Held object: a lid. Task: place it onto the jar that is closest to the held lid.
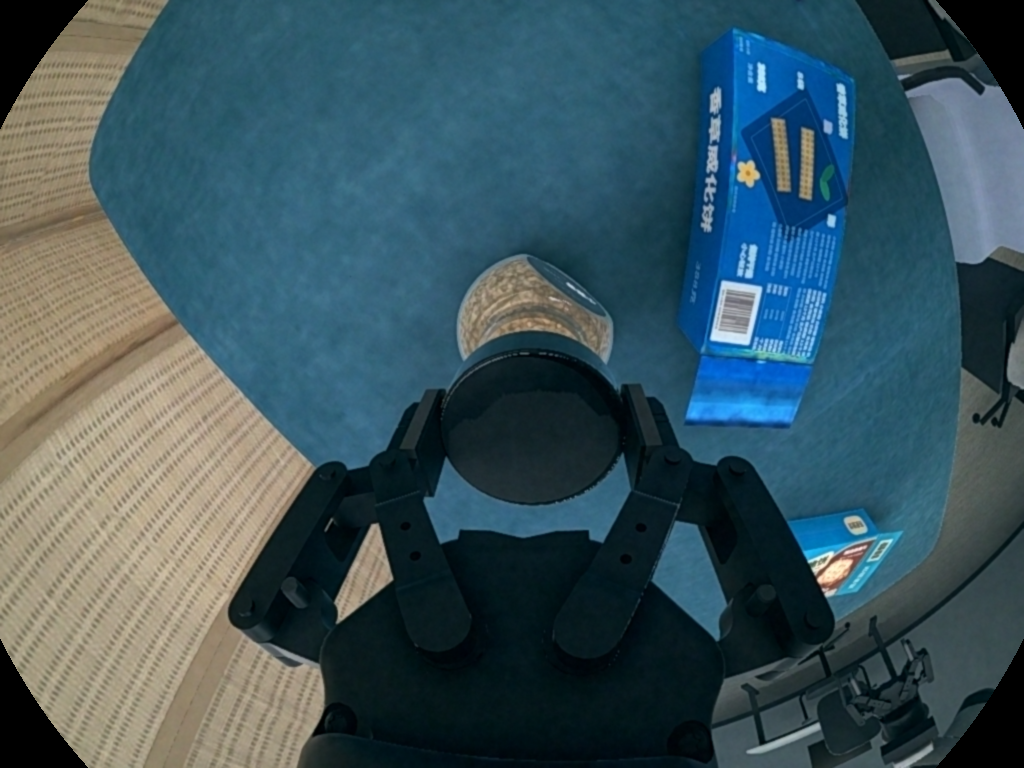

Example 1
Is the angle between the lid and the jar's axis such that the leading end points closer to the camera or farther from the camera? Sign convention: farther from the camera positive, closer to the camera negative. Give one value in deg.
1
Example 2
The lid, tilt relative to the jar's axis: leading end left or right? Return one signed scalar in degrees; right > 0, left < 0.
0
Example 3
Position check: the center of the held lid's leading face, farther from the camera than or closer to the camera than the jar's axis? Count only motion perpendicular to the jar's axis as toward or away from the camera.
closer
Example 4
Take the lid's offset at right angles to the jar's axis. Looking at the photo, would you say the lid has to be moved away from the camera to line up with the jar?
Yes
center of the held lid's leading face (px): [534, 411]
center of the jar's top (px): [532, 369]
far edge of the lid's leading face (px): [529, 476]
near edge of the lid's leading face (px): [538, 329]
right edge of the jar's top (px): [592, 372]
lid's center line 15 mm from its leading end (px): [532, 433]
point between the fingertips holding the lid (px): [533, 407]
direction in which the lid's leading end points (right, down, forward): [0.08, -0.45, 0.89]
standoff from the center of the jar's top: 52.1 mm
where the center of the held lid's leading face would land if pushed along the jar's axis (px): [536, 356]
